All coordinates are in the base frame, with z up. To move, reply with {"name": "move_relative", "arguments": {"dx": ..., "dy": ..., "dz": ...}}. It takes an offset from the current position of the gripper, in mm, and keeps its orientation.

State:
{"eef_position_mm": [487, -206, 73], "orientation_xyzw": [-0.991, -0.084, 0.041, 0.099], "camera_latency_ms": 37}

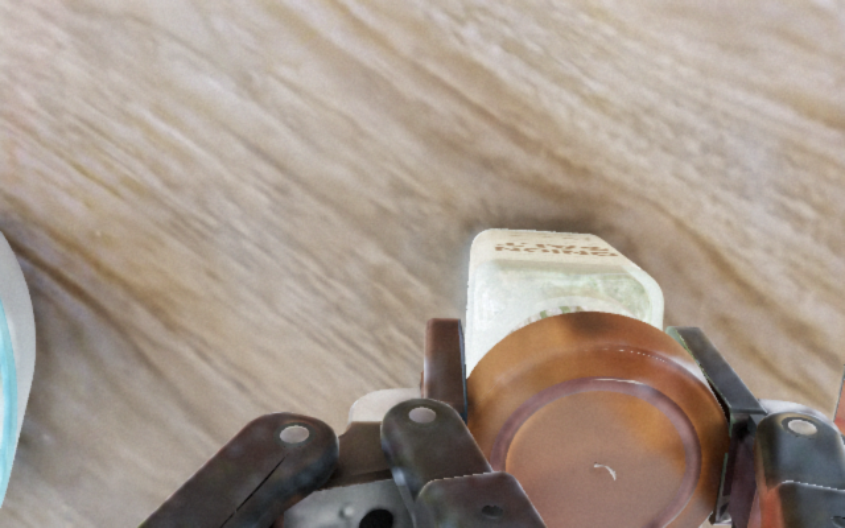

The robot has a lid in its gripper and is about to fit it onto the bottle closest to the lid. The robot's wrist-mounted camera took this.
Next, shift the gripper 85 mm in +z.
{"name": "move_relative", "arguments": {"dx": 0, "dy": 0, "dz": 85}}
